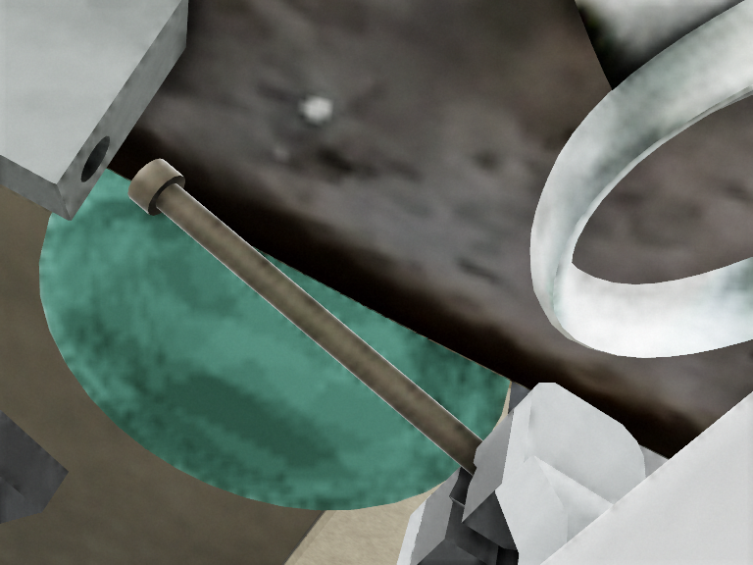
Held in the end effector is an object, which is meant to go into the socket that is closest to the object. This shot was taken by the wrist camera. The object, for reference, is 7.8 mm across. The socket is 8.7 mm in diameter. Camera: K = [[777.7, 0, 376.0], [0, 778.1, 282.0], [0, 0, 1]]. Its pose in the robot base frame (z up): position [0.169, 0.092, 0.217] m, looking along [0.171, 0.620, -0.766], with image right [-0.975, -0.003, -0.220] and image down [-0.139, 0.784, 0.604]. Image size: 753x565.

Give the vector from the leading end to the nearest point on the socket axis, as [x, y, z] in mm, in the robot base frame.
[3.1, 6.1, -6.0]
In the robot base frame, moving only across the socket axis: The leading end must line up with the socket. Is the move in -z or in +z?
-z
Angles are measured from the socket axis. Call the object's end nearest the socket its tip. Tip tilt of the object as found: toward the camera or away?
As found, the tip is tilted 14° away from the camera.
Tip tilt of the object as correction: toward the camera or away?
As correction, the tip should be tilted 14° toward the camera.
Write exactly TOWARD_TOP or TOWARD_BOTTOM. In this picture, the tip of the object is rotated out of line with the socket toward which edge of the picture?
TOWARD_TOP
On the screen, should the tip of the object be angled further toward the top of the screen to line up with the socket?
No
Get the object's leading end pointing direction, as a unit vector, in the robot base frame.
[0.85, -0.42, -0.30]
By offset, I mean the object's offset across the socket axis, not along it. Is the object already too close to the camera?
Yes
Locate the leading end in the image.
(146, 178)
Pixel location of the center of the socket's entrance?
(95, 159)
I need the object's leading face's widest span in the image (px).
51 px
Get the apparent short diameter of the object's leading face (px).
22 px
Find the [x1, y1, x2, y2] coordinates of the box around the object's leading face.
[128, 158, 165, 198]
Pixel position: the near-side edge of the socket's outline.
(89, 155)
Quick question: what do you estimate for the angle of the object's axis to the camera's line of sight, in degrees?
66°
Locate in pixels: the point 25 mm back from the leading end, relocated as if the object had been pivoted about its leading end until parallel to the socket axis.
(288, 257)
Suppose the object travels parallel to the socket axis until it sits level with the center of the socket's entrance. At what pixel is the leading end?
(86, 145)
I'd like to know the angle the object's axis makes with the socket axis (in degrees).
18°
